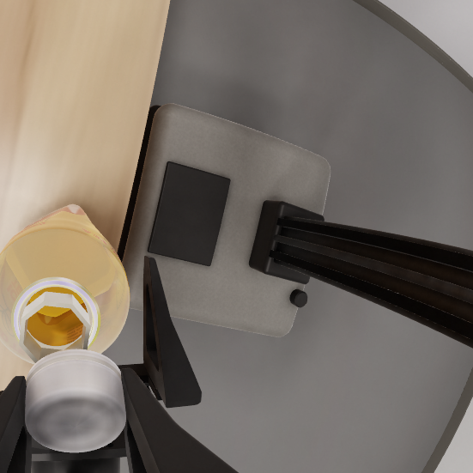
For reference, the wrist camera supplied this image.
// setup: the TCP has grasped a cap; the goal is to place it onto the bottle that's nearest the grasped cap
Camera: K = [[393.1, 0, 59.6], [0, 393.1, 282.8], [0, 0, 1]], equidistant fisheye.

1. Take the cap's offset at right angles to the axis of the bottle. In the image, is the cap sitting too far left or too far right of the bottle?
Right

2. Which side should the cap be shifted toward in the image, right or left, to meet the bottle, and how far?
Left, 6.6 mm

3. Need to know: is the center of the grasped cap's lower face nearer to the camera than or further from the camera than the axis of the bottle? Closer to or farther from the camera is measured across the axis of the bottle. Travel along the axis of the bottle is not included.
Further

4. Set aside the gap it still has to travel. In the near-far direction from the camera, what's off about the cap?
It's too far from the camera.

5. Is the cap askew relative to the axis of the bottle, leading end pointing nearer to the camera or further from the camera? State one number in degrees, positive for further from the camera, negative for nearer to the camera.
-18
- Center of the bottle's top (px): (54, 335)
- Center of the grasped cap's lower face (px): (74, 385)
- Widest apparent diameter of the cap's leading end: 97 px
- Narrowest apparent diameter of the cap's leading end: 68 px
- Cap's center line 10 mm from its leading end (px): (75, 410)
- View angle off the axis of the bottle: 21 deg
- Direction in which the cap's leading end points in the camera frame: [0.00, -0.51, 0.86]
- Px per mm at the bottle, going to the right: 3.1
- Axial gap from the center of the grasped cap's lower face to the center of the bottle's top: 10.9 mm
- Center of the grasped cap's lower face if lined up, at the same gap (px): (53, 348)
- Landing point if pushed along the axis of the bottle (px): (73, 370)
